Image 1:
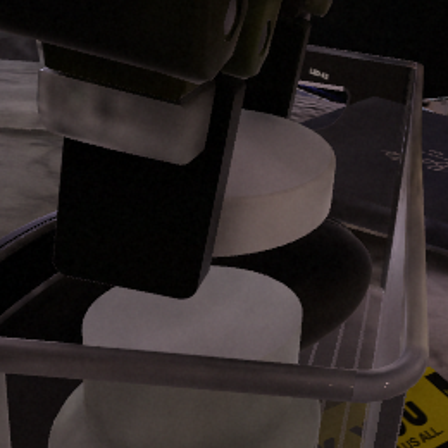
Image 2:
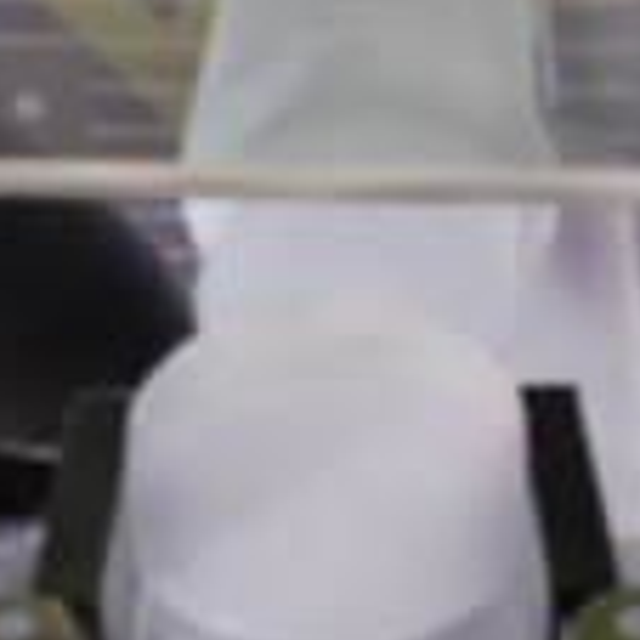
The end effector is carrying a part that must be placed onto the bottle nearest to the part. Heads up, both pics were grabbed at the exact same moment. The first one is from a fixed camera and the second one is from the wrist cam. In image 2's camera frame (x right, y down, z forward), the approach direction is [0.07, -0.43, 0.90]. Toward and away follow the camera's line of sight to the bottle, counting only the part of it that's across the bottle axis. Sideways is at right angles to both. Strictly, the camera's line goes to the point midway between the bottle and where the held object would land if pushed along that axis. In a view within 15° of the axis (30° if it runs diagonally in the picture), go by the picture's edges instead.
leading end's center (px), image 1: (209, 194)
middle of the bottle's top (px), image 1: (200, 311)
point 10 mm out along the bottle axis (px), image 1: (202, 267)
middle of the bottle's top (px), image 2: (356, 315)
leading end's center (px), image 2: (326, 455)
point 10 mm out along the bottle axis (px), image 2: (351, 368)
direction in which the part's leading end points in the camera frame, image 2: [-0.02, -0.42, 0.91]
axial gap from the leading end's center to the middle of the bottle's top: 25 mm
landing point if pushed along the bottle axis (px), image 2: (341, 316)
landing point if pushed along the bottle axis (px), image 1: (202, 306)
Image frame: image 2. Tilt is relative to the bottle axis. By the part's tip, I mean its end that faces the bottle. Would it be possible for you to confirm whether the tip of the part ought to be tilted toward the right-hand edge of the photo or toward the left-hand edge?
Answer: It ought to be tilted toward the right-hand edge.
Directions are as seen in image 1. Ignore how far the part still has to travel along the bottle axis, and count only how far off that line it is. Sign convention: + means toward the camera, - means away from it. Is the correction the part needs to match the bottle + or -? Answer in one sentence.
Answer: The correction is +.
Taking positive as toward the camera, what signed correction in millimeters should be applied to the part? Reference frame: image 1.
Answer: +2 mm
